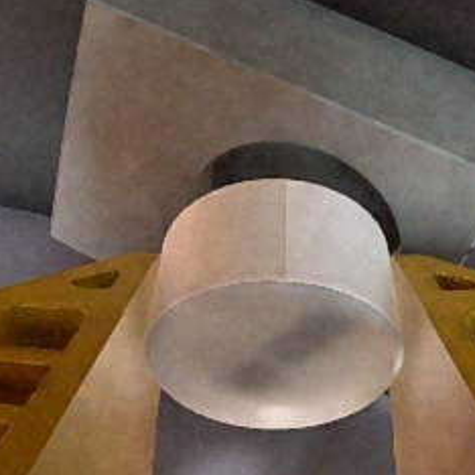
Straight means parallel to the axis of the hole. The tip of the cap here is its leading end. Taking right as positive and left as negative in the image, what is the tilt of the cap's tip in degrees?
-18°

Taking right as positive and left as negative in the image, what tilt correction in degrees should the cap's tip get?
18°

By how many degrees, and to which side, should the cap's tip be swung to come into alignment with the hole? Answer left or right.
18 degrees, right
